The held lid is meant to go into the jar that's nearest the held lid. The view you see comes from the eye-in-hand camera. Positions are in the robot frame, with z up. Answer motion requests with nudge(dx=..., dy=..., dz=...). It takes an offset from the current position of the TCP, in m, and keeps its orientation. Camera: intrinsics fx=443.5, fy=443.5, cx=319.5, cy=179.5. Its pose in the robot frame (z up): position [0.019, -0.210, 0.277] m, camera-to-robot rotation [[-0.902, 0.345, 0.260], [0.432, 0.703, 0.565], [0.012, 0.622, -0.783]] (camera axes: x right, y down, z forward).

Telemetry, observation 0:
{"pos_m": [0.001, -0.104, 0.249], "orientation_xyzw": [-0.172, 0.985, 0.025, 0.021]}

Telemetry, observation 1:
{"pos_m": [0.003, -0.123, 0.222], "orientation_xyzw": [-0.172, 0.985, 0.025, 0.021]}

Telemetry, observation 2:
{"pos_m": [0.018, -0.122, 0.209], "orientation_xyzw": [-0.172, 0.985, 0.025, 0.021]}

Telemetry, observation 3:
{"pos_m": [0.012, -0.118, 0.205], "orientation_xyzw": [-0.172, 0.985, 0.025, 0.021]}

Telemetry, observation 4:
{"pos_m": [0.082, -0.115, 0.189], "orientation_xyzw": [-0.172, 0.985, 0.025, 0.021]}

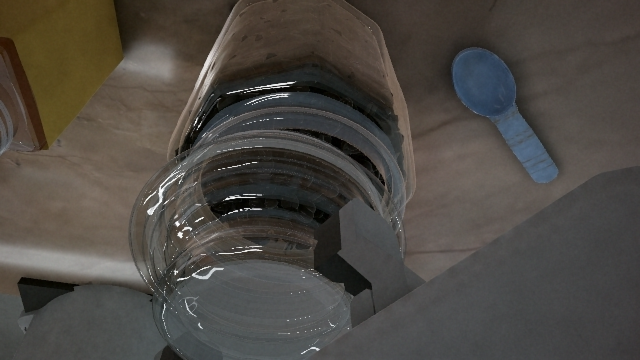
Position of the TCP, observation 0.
[0.001, -0.104, 0.249]
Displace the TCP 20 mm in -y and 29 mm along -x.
nudge(dx=-0.029, dy=-0.020, dz=0.000)
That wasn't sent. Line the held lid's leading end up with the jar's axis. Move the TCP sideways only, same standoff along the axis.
nudge(dx=-0.001, dy=0.013, dz=0.000)
